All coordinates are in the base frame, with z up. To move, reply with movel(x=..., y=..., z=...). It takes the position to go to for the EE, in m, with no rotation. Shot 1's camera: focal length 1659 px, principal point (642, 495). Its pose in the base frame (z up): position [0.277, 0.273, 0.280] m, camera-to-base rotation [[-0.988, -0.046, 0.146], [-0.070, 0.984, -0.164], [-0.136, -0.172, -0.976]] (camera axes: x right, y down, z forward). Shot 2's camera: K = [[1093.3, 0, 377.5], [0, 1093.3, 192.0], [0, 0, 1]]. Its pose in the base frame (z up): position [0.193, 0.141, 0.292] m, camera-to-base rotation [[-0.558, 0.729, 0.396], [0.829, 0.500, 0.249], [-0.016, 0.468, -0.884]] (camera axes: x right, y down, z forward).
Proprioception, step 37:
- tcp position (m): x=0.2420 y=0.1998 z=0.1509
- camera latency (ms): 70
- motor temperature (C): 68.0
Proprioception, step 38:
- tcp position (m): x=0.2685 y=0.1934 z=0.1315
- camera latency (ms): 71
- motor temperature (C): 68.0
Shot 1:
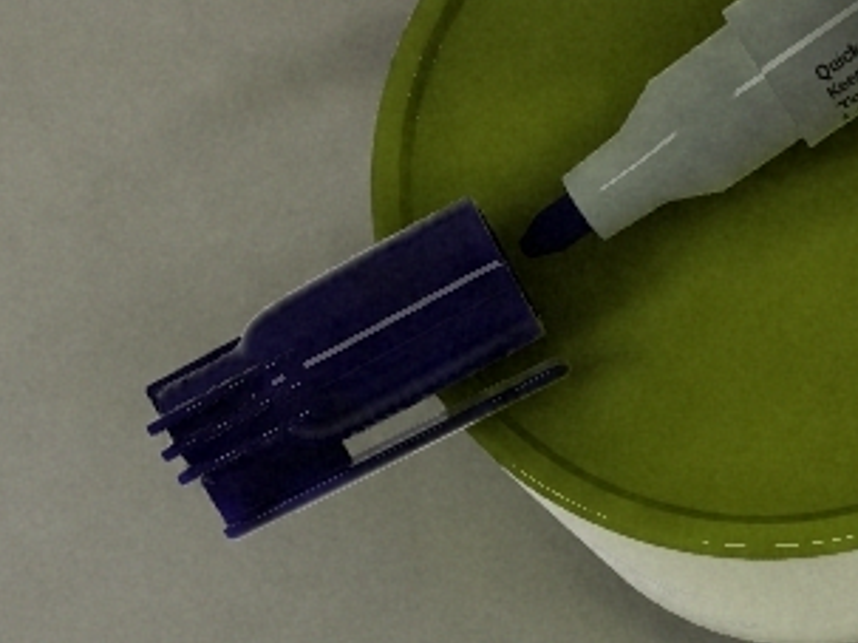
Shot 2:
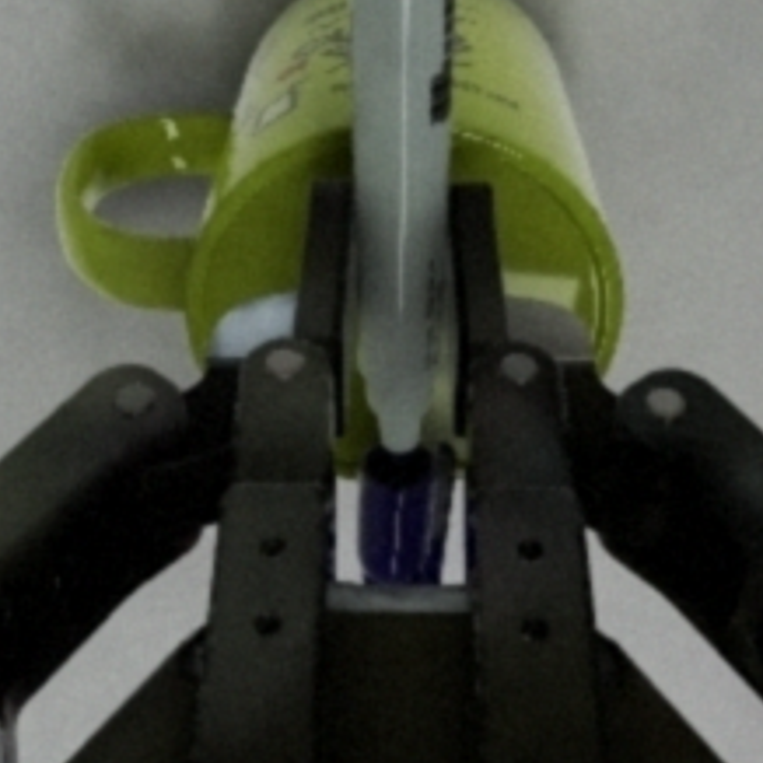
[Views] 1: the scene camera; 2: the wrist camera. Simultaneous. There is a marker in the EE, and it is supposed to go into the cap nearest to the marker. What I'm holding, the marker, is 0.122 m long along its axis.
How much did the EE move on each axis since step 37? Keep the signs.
x=0.0265 y=-0.0064 z=-0.0194
